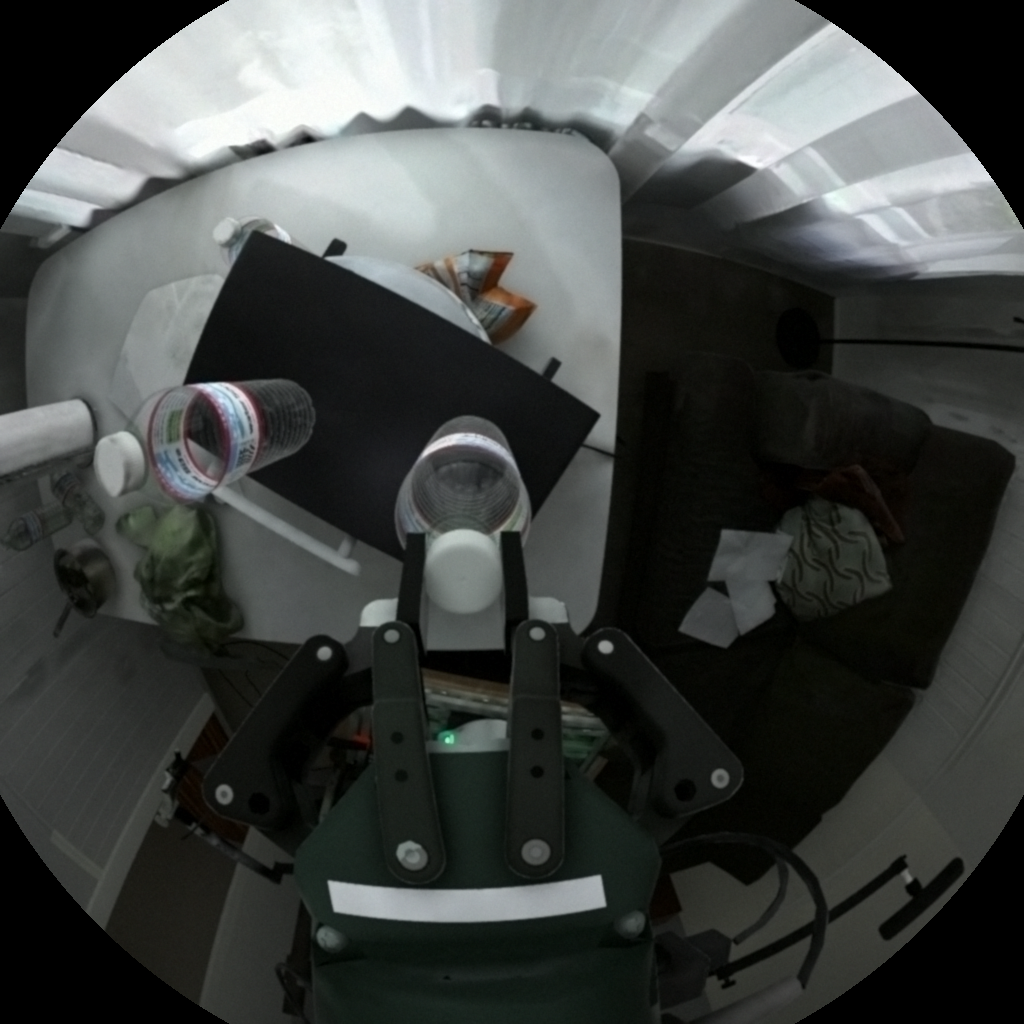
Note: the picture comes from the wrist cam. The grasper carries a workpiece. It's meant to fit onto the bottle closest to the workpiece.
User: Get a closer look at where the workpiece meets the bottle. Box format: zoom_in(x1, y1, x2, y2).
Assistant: zoom_in(380, 460, 540, 620)
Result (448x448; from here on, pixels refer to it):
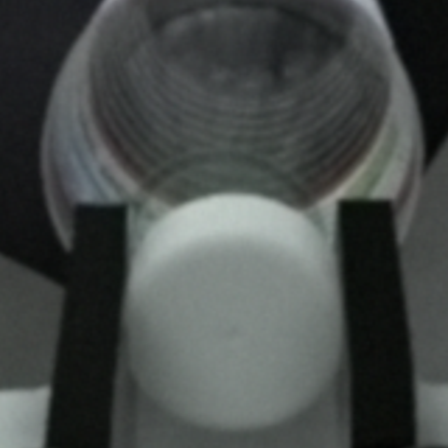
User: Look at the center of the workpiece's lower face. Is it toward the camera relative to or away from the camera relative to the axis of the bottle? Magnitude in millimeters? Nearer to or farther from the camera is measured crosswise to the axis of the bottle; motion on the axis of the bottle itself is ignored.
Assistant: 1.6 mm away
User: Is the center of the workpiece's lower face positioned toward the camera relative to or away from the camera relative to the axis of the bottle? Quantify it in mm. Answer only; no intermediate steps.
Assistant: 1.6 mm away
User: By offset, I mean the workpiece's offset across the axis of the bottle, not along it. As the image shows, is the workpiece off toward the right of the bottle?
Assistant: Yes
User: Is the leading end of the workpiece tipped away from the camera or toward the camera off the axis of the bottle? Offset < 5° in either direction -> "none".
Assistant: none
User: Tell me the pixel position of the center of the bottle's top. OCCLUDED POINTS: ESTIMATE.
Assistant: [222, 251]
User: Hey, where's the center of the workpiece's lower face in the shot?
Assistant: [234, 297]
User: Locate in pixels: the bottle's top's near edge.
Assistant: [228, 150]
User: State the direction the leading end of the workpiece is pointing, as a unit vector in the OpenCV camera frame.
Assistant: [-0.10, -0.30, 0.95]
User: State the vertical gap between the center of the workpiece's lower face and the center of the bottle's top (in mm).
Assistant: 10.3
